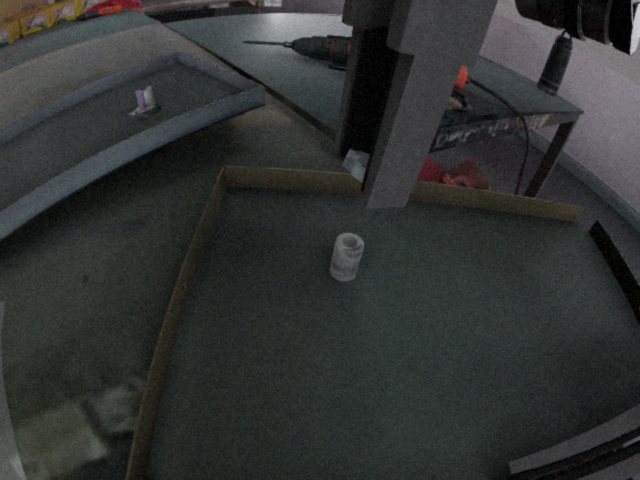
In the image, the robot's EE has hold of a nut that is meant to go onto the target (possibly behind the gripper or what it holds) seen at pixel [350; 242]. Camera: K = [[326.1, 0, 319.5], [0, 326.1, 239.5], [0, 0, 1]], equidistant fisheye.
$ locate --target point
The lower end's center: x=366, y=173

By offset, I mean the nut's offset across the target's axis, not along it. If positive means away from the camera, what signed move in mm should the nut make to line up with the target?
-4.9 mm

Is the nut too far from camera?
Yes

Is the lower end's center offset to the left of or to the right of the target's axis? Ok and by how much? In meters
right, 0.0001 m

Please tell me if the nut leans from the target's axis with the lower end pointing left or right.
left

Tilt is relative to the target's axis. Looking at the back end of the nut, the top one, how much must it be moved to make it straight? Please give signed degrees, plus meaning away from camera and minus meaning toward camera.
-9.8°

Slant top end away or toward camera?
toward

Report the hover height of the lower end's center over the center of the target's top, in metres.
0.0280 m

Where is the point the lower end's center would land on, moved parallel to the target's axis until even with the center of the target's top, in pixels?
x=352, y=233
